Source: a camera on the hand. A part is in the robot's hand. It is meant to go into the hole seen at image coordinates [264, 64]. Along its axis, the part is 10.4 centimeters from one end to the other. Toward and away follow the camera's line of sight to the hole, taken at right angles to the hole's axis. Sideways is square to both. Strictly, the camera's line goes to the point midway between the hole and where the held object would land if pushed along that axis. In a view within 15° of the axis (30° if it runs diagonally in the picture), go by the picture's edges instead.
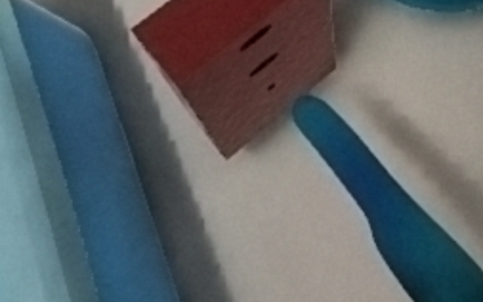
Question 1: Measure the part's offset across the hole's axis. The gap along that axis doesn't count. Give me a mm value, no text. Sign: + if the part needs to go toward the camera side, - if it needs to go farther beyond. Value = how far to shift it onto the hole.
-9.5

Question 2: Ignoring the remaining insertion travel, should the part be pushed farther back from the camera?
Yes.

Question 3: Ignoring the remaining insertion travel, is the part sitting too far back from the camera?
No.

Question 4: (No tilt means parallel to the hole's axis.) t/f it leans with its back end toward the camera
true

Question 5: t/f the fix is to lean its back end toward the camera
false

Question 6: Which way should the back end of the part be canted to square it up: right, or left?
It should be canted right.
